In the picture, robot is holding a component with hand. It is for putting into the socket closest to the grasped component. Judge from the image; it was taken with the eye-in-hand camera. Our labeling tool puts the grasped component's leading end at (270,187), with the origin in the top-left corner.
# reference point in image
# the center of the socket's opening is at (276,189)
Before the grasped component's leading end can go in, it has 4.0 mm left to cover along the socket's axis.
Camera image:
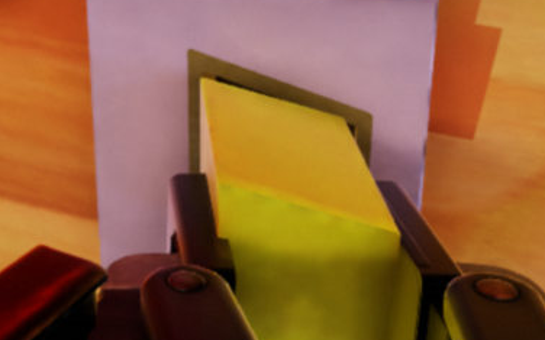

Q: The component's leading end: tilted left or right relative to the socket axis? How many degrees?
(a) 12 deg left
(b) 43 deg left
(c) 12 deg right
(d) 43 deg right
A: a

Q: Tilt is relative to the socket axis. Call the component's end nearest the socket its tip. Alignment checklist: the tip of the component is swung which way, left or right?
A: left

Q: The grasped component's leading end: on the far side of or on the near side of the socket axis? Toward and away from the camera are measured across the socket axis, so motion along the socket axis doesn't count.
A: Near side

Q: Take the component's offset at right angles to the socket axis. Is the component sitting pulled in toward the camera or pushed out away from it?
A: Pulled in toward the camera, 2.8 mm.

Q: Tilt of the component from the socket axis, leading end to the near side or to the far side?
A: Far side

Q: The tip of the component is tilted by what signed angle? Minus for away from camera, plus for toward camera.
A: -4°

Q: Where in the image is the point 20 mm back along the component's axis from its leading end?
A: (286,245)

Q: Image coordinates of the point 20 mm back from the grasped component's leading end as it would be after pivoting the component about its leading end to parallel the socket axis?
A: (260,248)

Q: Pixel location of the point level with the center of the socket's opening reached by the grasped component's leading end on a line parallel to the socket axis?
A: (272,176)
